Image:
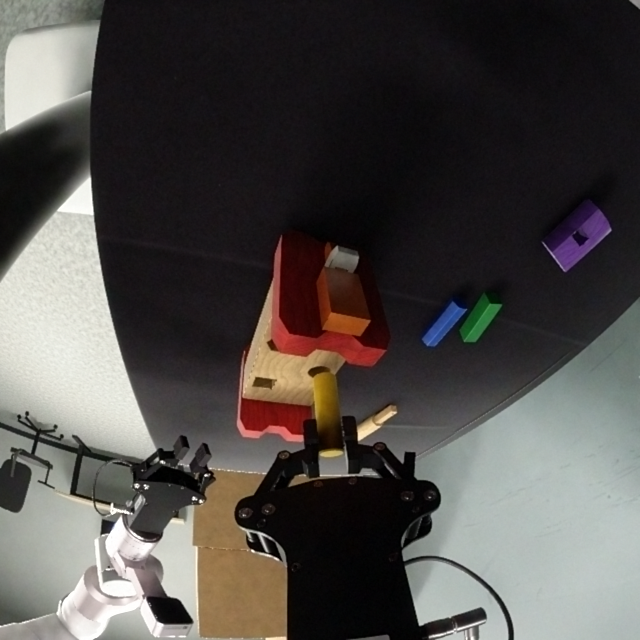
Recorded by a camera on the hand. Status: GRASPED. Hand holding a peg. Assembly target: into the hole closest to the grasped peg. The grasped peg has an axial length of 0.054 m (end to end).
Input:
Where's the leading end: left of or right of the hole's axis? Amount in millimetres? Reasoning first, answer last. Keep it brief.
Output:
Leading end at (324, 377), hole at (319, 372)
Gap along the axis ≈ 6.0 mm
Pushed straight in, it lands at (323, 369)
Its miss has a component of 4.6 px right
Scale that way ≈ 1.44 px/mm
Offset = 4.6 / 1.44 = 3.2 mm
Answer: 3.2 mm right
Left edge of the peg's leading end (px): (312, 378)
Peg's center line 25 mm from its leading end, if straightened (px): (327, 410)
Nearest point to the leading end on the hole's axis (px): (319, 379)
